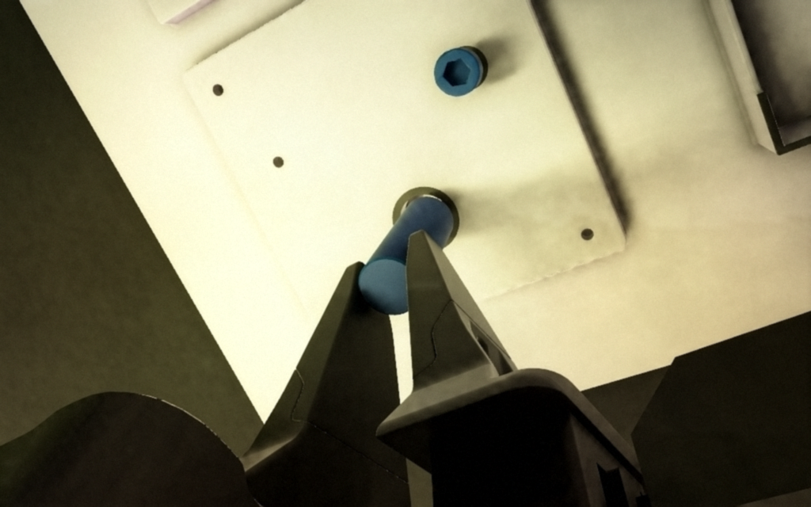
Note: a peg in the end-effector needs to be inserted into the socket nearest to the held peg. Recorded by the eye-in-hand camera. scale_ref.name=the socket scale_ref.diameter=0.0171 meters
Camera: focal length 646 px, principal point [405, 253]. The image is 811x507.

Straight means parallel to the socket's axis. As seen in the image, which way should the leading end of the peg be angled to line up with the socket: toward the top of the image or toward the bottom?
bottom
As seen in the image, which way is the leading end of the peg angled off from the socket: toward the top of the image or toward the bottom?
top
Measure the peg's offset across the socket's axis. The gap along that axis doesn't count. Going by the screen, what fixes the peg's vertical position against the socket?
Bring it lower
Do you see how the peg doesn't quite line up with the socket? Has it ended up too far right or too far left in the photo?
It's ended up too far right.
